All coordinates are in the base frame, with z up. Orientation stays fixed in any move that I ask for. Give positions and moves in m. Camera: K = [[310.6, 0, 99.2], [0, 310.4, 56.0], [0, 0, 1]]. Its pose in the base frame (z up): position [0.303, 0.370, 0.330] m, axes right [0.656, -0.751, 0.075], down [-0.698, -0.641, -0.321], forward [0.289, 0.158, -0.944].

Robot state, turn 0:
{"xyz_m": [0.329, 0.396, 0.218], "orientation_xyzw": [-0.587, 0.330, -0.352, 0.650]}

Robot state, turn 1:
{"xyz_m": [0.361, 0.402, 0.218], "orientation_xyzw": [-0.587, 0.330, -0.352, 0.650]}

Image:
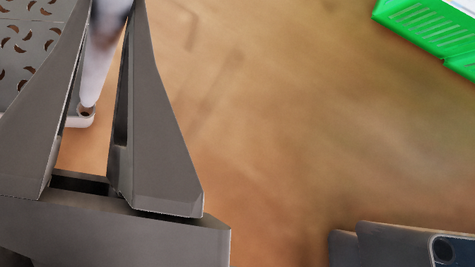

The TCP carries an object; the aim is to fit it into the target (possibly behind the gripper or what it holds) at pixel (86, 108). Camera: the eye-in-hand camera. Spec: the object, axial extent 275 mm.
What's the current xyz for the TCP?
[0.361, 0.402, 0.218]

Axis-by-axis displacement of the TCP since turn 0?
[0.032, 0.006, 0.000]

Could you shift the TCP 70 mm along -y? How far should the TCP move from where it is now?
[0.000, -0.070, 0.000]
